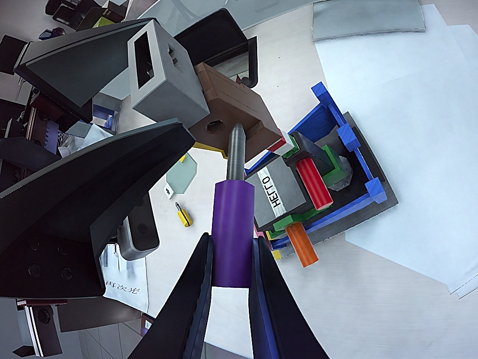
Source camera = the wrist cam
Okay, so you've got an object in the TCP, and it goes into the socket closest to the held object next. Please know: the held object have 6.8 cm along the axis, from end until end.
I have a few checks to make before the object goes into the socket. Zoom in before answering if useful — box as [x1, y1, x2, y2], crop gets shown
[200, 100, 310, 210]
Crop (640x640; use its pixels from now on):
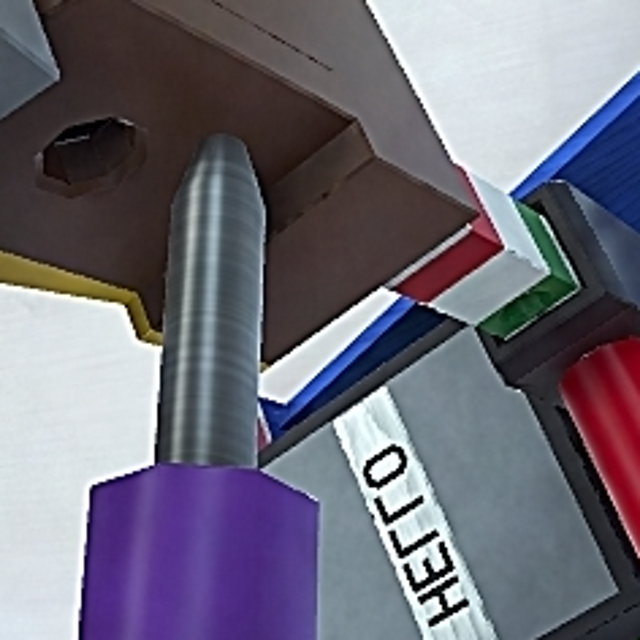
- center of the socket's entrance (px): [91, 157]
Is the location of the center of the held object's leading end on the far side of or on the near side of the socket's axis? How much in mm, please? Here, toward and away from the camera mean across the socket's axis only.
far side, 2.0 mm
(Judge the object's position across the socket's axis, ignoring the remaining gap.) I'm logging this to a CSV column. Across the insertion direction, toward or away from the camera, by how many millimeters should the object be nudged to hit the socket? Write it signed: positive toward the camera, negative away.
2.0
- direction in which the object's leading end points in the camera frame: [0.04, -0.91, 0.41]
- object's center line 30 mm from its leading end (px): [202, 508]
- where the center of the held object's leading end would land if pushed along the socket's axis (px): [212, 124]
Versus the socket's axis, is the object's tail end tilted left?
yes
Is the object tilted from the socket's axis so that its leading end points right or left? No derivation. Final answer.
right
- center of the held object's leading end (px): [221, 145]
